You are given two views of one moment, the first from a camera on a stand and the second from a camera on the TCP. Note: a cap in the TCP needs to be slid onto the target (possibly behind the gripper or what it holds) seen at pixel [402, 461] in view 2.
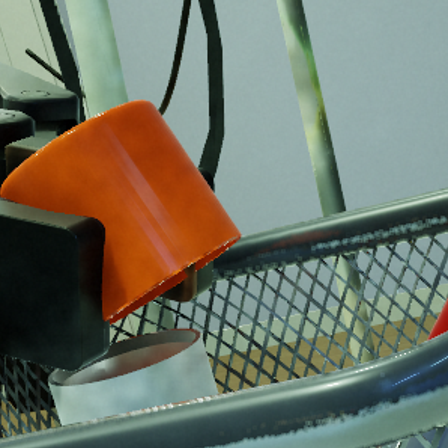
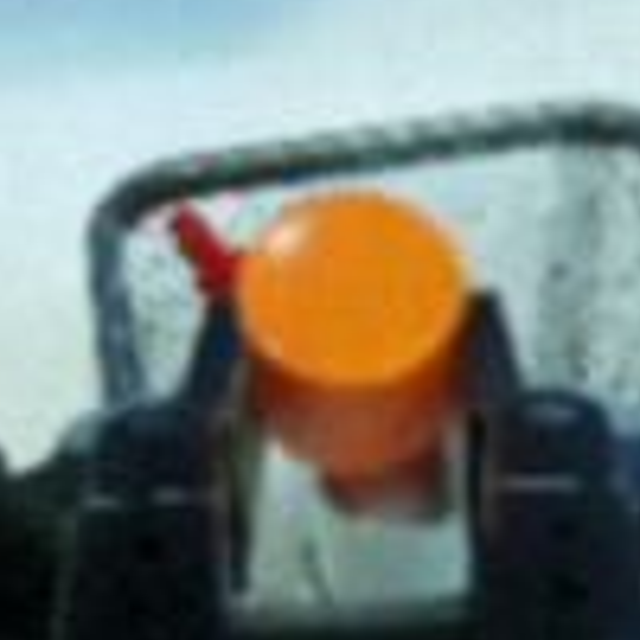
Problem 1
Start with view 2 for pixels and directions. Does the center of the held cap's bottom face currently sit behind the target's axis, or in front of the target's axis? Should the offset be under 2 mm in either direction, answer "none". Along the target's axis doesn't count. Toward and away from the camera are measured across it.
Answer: Behind
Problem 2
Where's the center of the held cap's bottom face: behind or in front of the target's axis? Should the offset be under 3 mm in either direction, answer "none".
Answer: Behind
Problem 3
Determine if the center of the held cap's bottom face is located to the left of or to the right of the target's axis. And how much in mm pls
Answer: 5.9 mm left
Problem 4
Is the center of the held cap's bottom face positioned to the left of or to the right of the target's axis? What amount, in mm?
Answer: 5.9 mm left
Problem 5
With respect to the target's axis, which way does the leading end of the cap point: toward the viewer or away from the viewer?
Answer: Away
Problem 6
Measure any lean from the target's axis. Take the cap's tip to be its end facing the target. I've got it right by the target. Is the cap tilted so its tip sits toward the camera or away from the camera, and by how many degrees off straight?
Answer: Tip away from the camera, 21°
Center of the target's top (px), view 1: x=125, y=355
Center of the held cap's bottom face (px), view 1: x=167, y=284
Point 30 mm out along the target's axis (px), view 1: x=65, y=164
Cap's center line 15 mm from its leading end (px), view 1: x=113, y=202
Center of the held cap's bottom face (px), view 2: x=355, y=379
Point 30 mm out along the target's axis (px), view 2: x=399, y=282
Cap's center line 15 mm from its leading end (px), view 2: x=352, y=324
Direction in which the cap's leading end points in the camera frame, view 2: [0.01, 0.52, 0.85]
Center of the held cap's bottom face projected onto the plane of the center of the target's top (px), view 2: x=356, y=424
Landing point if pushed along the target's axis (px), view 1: x=183, y=336
